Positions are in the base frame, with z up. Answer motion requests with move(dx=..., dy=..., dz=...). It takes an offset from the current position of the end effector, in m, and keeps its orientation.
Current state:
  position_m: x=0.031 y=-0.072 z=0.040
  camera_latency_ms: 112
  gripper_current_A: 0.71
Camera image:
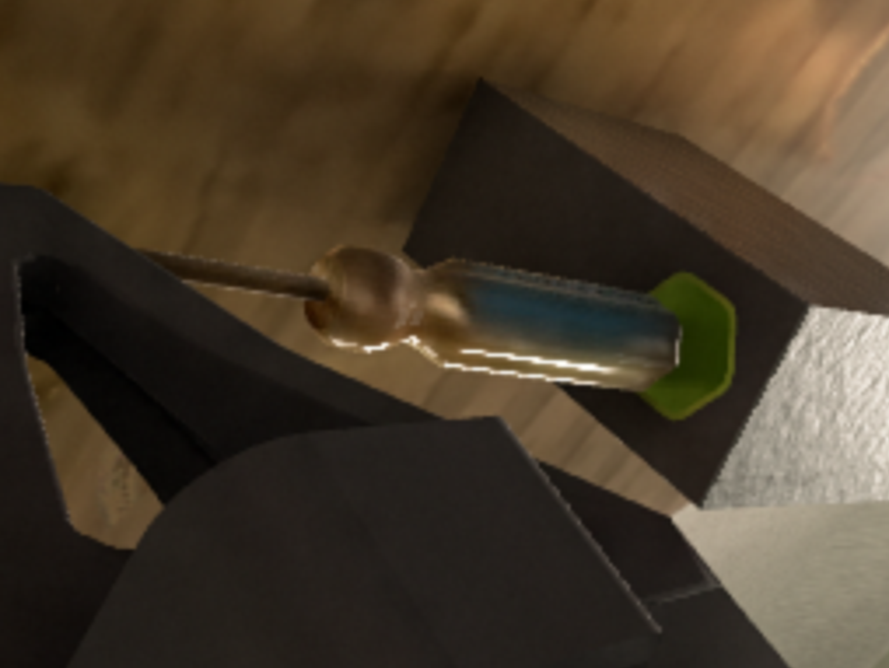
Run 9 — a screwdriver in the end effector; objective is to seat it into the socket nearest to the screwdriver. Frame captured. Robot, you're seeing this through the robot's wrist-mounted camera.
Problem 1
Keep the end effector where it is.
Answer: move(dx=0.000, dy=0.000, dz=0.000)
